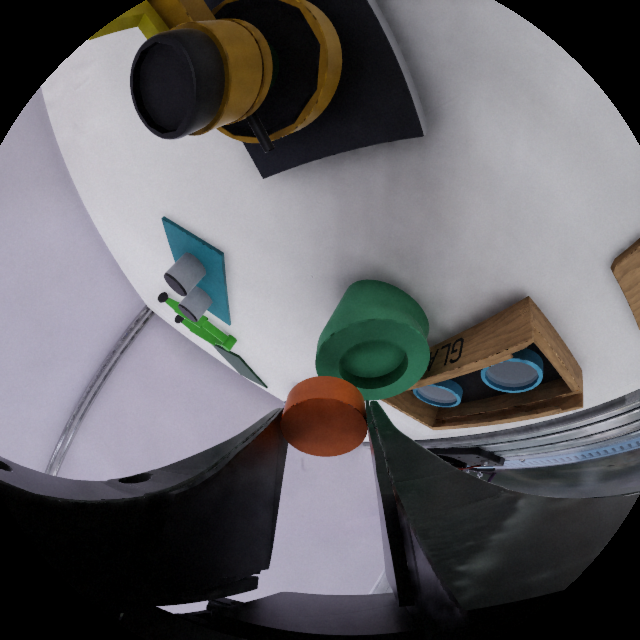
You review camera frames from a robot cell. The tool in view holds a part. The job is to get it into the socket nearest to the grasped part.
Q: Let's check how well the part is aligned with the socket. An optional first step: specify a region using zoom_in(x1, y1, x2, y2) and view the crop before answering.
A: zoom_in(190, 260, 440, 510)
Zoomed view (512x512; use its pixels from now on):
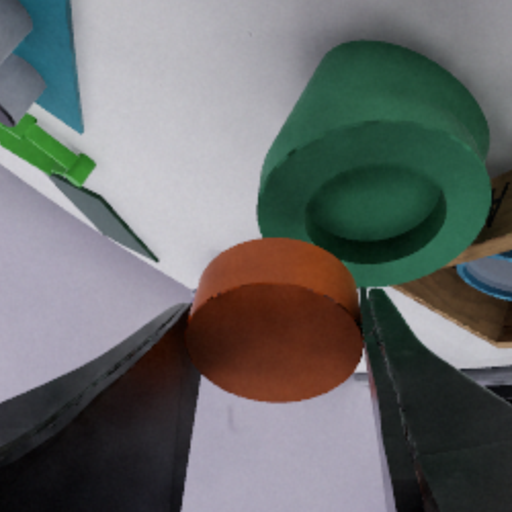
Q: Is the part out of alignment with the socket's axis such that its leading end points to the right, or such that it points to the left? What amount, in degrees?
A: 1 deg left
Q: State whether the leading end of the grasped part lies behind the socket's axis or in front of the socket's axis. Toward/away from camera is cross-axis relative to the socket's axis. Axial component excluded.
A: In front
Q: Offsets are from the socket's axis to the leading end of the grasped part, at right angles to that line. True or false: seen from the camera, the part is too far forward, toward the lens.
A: True
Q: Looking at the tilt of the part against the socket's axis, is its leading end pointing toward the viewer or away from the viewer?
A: Away
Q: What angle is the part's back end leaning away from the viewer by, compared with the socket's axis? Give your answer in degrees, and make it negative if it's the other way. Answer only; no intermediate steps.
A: -14
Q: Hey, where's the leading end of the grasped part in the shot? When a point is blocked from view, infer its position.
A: [277, 302]
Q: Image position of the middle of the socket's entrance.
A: [376, 218]
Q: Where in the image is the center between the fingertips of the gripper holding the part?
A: [269, 284]
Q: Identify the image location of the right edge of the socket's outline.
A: [446, 214]
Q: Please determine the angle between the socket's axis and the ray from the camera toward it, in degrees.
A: 47
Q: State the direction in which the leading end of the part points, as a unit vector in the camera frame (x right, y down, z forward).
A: [0.07, -0.37, 0.93]
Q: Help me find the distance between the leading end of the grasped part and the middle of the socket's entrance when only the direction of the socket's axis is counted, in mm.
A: 27
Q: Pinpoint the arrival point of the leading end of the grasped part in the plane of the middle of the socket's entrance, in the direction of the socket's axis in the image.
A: [282, 215]
